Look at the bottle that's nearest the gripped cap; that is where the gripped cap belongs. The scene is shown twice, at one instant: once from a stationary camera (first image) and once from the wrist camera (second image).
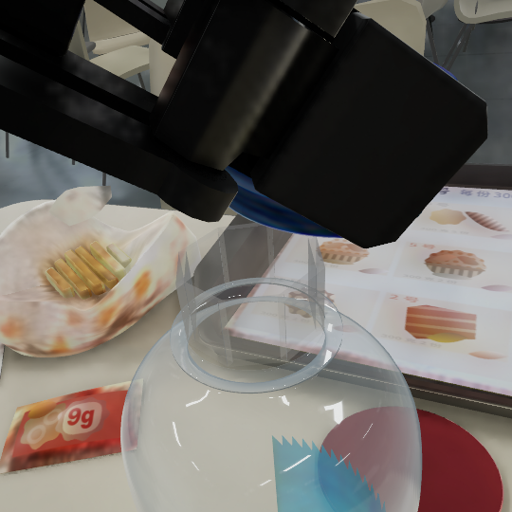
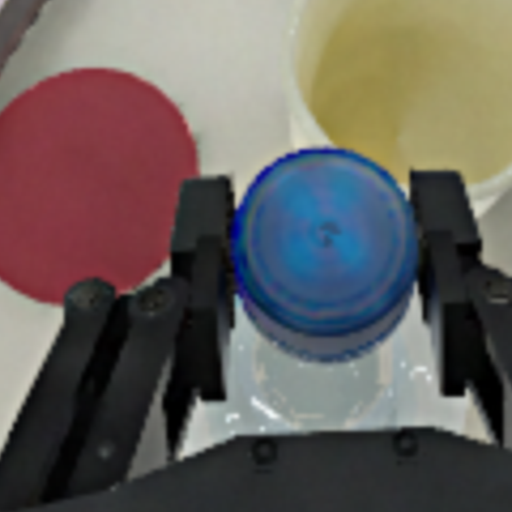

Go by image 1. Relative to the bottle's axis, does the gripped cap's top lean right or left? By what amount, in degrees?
10° right

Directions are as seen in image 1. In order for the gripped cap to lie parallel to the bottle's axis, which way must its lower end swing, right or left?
Right

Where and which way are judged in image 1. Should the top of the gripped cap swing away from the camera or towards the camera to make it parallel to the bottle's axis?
Towards

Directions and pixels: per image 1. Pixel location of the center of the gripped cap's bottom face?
(316, 189)

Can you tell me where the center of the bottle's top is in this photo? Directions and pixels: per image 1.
(247, 259)

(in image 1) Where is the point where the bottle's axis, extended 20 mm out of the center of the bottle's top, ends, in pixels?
(236, 142)

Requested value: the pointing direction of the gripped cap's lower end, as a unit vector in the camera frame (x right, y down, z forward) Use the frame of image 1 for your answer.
[-0.01, 0.76, 0.65]

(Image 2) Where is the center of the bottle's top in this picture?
(323, 346)

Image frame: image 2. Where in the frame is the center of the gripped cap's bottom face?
(324, 267)

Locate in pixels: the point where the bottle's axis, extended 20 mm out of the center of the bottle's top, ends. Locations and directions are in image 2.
(327, 334)

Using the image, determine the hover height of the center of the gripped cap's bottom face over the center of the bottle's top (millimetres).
10.9

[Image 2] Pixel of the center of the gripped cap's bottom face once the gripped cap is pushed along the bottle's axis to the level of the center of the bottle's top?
(323, 277)

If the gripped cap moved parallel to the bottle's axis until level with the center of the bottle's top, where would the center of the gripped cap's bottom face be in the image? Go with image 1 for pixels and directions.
(315, 250)
